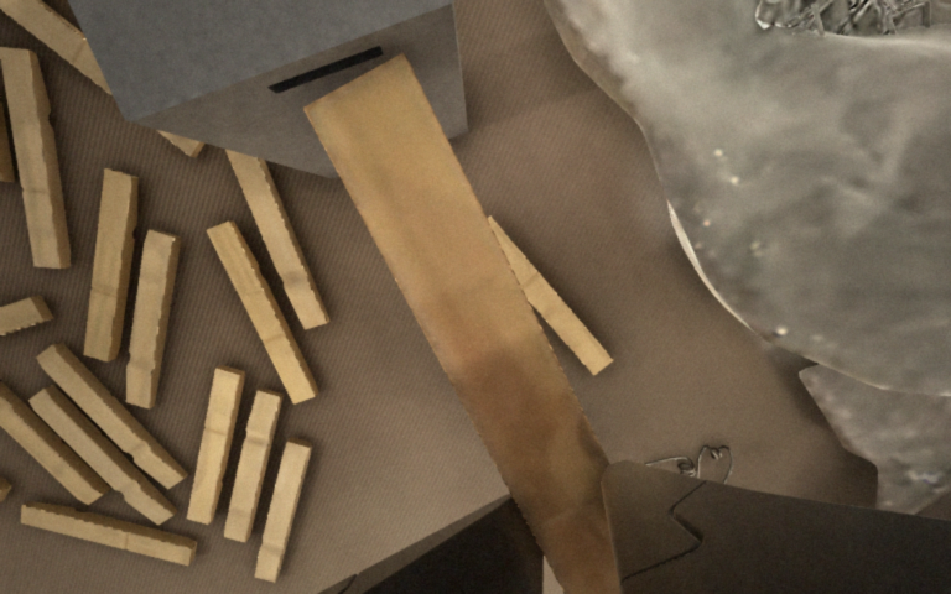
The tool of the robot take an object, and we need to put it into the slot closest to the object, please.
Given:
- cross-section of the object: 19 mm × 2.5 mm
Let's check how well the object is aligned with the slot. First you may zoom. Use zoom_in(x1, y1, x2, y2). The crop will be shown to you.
zoom_in(0, 0, 580, 580)
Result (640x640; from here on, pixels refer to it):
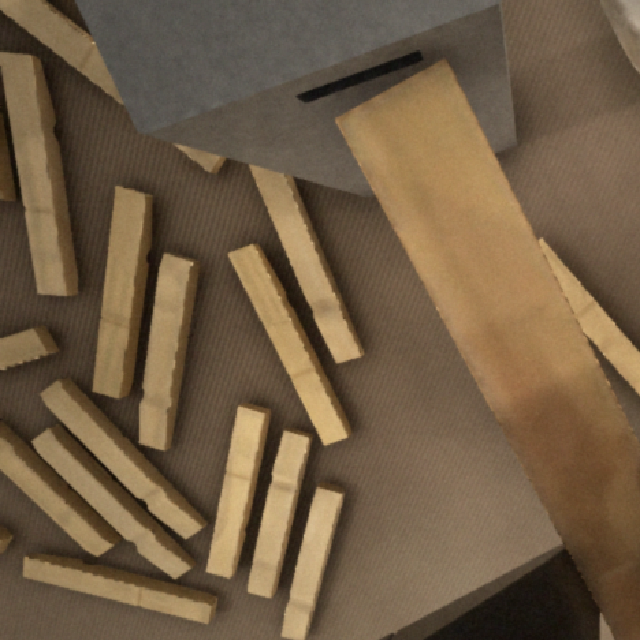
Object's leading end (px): (392, 92)
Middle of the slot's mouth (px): (360, 77)
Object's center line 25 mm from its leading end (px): (470, 242)
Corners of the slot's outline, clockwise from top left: (294, 96), (419, 50), (424, 59), (305, 103)
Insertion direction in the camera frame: [-0.30, -0.93, -0.19]
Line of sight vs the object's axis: 62°
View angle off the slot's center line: 66°
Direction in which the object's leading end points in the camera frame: [-0.46, -0.88, -0.11]
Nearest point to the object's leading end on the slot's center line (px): (368, 99)
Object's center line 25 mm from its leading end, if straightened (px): (449, 252)
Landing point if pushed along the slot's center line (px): (384, 70)
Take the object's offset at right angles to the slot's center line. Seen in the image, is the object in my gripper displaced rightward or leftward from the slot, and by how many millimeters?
Rightward, 3.8 mm
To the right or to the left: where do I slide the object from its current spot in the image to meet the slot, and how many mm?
To the left, 3.8 mm
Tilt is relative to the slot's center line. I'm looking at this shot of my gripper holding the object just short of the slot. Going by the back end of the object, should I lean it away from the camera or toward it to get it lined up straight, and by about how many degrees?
Away from the camera, 6°
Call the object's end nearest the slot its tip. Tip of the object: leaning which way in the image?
Left
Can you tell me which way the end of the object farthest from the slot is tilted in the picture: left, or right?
Right
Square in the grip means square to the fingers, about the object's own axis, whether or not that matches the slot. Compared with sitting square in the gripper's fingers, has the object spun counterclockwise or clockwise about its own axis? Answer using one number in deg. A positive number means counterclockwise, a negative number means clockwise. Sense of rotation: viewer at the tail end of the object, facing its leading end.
-13
